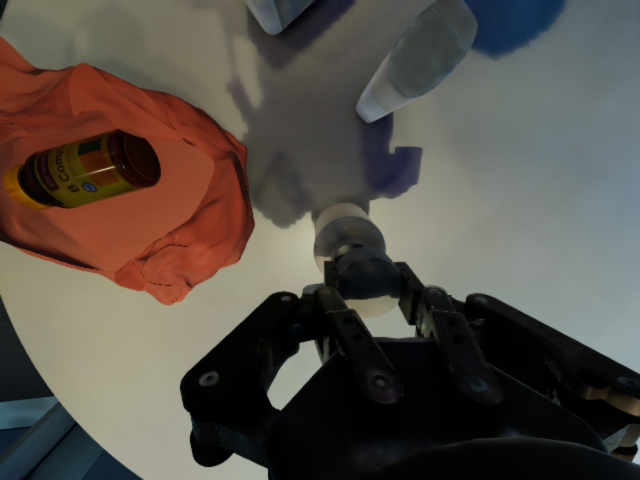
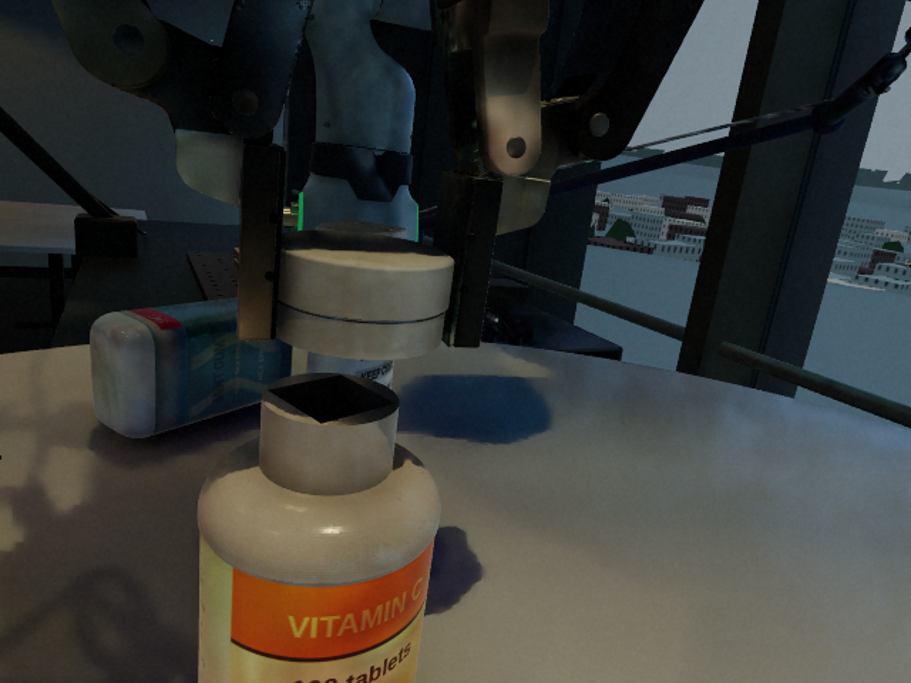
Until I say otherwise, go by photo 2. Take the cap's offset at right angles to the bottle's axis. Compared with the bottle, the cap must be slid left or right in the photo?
Left
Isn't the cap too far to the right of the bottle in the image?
Yes
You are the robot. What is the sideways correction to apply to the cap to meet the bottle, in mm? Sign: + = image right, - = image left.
-4.5 mm
